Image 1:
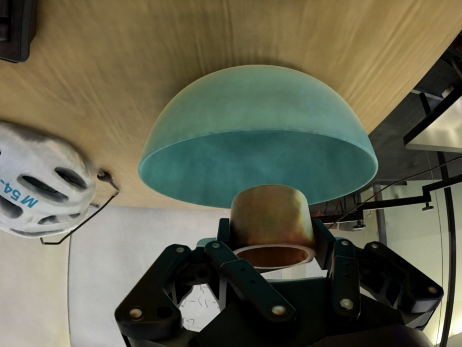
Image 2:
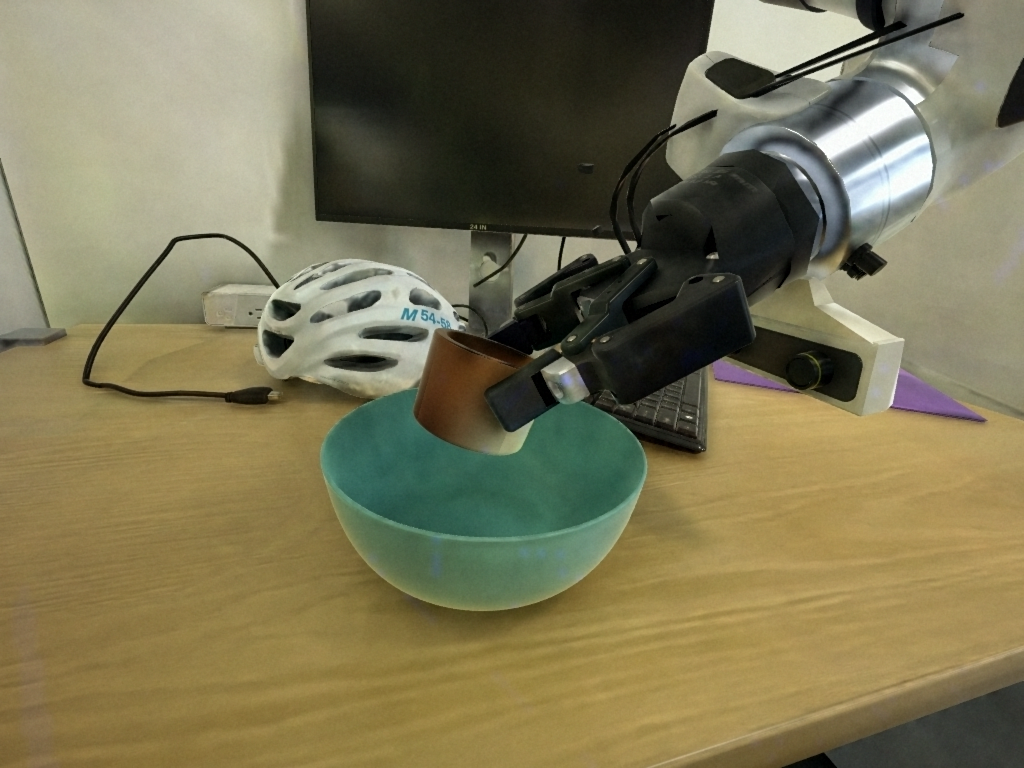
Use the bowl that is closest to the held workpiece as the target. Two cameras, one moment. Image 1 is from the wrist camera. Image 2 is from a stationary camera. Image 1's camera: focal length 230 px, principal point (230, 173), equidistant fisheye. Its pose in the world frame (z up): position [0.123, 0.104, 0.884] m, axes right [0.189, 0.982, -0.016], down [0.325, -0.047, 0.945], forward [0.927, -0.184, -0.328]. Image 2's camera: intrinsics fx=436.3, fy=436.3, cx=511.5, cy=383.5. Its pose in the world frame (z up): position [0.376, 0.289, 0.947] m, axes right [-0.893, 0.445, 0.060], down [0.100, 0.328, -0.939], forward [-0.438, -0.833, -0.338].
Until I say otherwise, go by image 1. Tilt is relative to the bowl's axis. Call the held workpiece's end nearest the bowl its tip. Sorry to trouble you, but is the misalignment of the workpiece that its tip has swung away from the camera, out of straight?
Yes

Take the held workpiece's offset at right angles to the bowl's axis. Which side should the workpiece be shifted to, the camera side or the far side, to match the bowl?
The camera side, 14.7 mm.

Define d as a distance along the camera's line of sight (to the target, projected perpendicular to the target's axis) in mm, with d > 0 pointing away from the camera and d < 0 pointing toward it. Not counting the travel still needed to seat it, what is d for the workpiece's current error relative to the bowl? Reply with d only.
14.7

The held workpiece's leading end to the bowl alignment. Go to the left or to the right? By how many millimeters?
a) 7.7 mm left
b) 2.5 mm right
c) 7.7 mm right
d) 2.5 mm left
a
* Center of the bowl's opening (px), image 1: (258, 187)
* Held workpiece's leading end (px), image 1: (269, 203)
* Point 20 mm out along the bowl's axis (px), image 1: (259, 214)
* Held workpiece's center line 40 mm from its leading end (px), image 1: (270, 253)
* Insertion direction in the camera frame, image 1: [0.02, -0.94, 0.33]
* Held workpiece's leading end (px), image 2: (467, 429)
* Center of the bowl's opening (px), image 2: (487, 435)
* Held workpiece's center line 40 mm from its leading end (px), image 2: (493, 357)
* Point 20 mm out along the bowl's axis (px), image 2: (489, 401)
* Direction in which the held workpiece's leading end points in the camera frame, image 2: [-0.34, 0.92, 0.20]
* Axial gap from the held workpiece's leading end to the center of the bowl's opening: 9.3 mm
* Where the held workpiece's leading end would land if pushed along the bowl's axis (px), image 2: (466, 445)
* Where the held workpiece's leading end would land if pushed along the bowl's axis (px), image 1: (269, 192)

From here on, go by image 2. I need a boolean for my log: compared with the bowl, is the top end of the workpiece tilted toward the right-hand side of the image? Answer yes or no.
yes

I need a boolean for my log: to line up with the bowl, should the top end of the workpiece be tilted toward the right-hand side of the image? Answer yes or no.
no
